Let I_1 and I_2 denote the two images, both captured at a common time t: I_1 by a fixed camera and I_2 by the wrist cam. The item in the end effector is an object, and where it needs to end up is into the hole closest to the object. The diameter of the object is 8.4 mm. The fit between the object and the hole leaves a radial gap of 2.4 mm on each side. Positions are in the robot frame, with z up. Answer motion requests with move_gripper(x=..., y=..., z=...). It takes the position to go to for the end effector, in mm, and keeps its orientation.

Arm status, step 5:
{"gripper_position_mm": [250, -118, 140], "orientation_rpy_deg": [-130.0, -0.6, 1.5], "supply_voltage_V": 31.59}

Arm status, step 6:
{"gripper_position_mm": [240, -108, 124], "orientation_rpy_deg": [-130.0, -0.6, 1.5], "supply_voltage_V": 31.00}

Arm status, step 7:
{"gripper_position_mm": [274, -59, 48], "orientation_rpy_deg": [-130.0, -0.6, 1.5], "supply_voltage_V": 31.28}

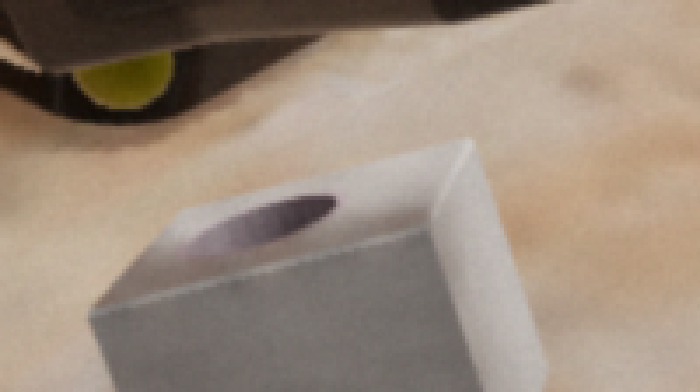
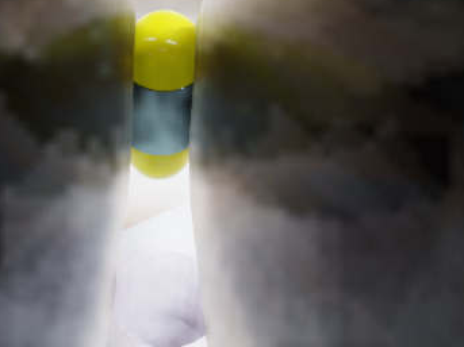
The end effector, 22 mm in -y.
move_gripper(x=274, y=-81, z=48)
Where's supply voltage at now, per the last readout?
31.28 V
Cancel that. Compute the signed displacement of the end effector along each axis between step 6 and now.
[34, 49, -76]
